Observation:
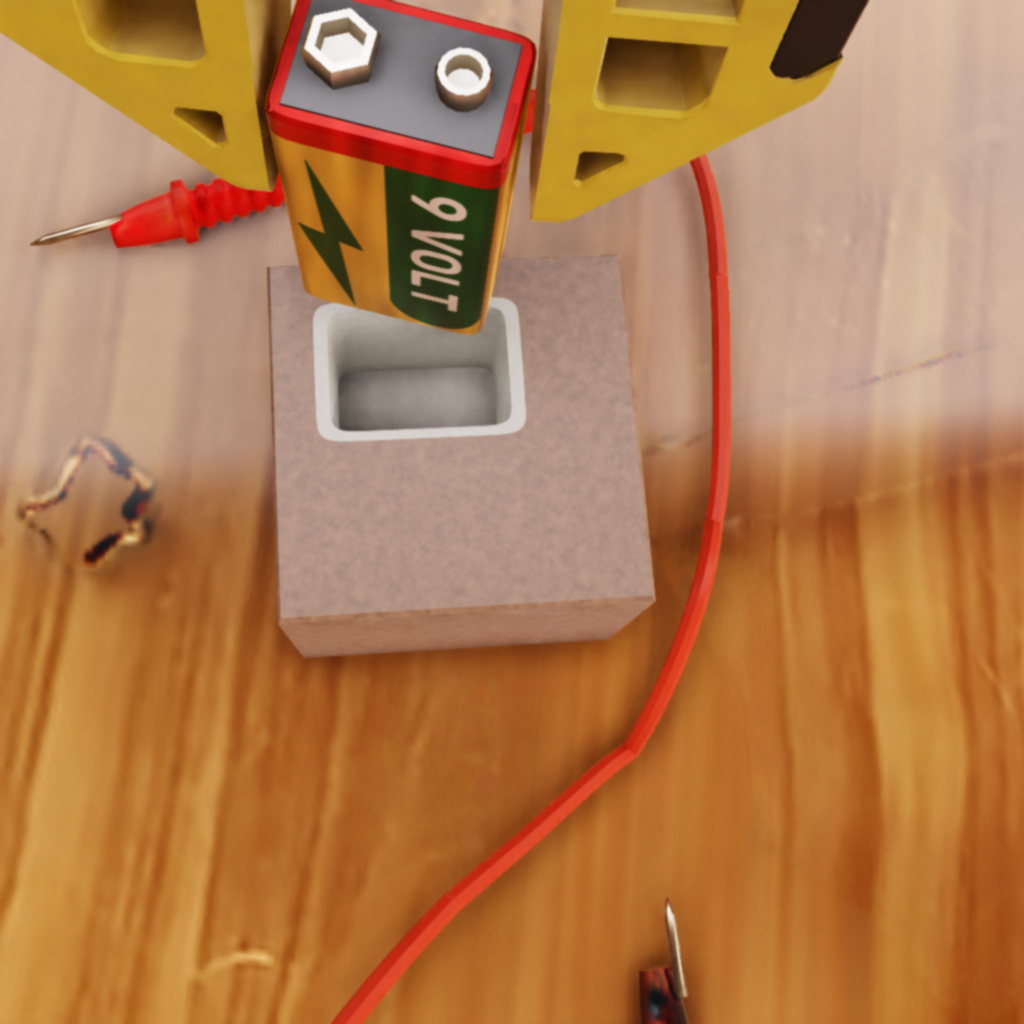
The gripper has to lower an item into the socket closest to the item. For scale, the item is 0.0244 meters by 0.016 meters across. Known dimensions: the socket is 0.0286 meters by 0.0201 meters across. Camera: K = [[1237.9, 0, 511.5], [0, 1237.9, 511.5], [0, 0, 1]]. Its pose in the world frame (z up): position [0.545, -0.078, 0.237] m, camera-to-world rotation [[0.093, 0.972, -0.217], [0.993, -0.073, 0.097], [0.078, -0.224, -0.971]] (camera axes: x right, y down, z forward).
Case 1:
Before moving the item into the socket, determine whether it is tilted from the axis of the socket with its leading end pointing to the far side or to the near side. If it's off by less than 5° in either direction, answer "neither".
neither
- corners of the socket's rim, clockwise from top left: [326, 312], [504, 305], [513, 424], [331, 432]
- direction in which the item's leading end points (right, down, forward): [-0.08, 0.21, 0.97]
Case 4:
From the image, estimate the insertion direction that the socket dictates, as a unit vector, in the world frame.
[0.00, 0.00, -1.00]
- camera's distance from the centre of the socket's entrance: 19.9 cm
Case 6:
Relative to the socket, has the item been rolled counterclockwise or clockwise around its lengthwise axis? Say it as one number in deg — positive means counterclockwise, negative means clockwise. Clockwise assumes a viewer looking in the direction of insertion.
-17
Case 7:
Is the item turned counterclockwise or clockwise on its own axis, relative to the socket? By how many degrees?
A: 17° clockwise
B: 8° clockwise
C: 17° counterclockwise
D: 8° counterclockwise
A
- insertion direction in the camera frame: [-0.08, 0.22, 0.97]
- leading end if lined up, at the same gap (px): [420, 283]
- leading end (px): [405, 264]
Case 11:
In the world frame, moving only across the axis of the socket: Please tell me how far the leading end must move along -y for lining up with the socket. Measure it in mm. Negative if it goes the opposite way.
-1.8
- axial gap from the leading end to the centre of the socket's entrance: 33.3 mm
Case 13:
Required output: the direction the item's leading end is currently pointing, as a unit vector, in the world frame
[-0.01, 0.00, -1.00]
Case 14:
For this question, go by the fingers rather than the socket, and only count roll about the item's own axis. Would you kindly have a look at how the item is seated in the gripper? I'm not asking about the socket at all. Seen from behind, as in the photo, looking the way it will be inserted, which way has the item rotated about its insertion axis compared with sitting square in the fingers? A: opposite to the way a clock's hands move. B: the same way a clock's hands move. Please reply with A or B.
B
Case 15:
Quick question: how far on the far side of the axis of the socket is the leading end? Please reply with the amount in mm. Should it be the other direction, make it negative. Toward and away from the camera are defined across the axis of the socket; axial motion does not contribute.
2.8
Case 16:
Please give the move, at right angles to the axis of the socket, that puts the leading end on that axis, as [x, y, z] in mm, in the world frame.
[2.9, 1.8, 0.0]
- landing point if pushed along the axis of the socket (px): [406, 351]
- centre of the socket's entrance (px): [419, 368]
